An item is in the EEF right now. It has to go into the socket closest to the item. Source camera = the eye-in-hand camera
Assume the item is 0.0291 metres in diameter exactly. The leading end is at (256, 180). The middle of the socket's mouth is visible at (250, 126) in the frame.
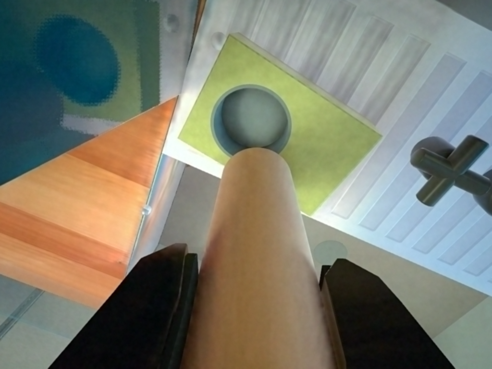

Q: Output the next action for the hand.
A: Swing the item's back end 5° left and 3° farther from the camera, pivoting on its leading end. Shift the item 0.009 m left and 0.017 m closer to the camera. Then push it straight in.
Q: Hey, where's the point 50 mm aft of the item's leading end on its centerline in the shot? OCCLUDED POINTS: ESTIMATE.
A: (257, 263)
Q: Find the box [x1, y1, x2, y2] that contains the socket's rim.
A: [213, 87, 288, 160]
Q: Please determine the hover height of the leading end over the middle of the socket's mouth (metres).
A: 0.015 m
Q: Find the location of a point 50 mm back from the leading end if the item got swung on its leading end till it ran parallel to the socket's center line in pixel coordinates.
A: (238, 265)
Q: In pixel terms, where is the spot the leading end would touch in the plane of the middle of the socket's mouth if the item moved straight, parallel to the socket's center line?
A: (259, 164)
